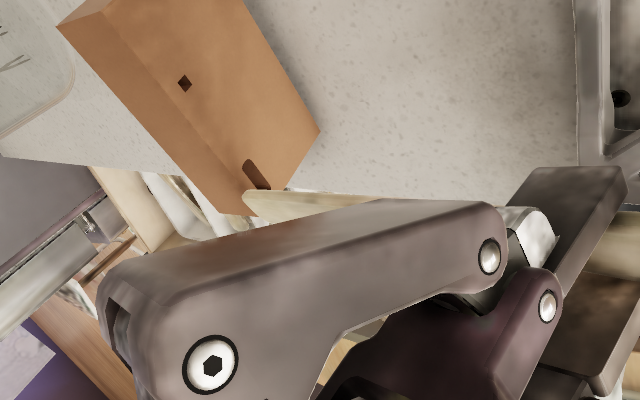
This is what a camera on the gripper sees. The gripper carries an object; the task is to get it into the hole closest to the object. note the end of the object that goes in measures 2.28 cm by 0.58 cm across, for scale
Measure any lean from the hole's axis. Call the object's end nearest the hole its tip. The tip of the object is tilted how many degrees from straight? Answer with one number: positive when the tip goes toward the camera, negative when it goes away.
-16°
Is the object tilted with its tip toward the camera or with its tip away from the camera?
It's tilted 16° with its tip away from the camera.
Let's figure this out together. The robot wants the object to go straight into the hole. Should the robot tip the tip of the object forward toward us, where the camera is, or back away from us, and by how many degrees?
Forward toward us, 16 degrees.
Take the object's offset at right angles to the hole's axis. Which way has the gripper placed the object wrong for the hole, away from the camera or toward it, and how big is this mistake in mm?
Toward the camera, 8.0 mm.
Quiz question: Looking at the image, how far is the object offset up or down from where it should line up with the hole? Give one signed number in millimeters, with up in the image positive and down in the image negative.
-14.5 mm
